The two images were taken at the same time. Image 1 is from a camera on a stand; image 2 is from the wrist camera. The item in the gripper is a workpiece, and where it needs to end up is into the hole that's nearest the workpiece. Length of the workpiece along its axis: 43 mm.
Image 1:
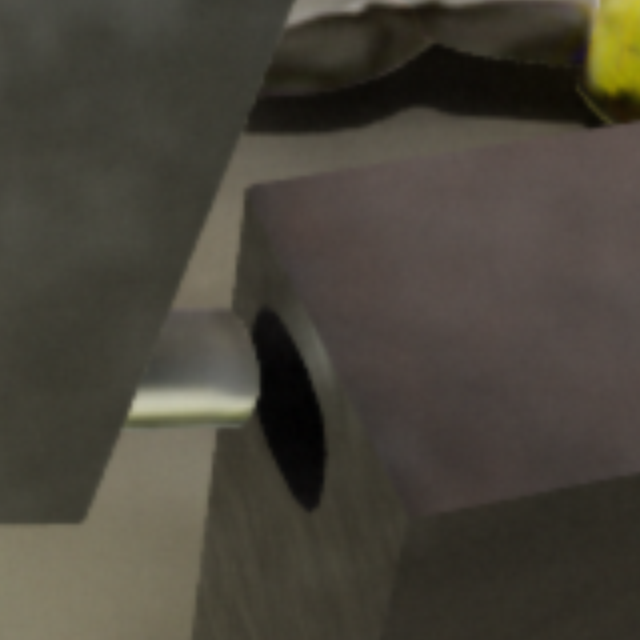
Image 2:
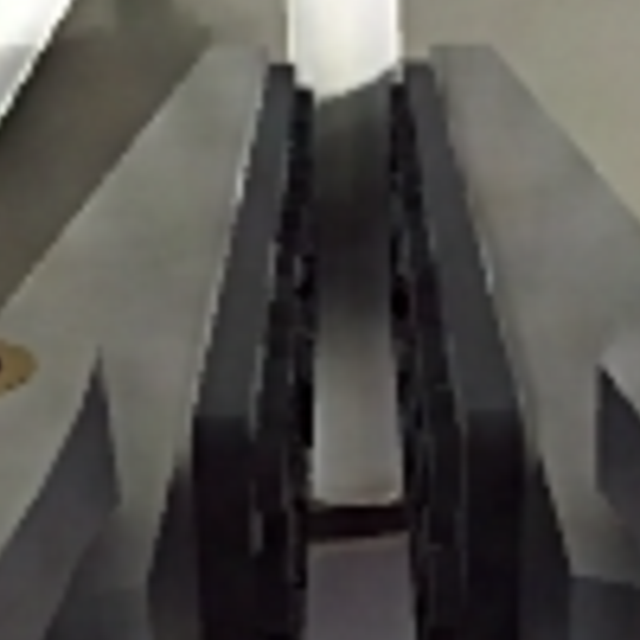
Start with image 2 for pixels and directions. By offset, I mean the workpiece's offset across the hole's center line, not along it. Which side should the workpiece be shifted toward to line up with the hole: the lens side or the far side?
the far side
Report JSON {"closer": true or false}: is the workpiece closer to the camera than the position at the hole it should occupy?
{"closer": true}
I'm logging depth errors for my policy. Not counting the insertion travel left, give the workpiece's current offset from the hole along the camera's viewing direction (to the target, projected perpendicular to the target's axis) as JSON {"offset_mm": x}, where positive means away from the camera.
{"offset_mm": -4.2}
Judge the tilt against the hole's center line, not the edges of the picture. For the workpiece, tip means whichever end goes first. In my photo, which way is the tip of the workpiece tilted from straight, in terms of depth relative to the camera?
Away from the camera
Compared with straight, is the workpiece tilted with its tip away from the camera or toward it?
It's tilted with its tip away from the camera.
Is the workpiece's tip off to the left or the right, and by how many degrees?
The left, 3.0°
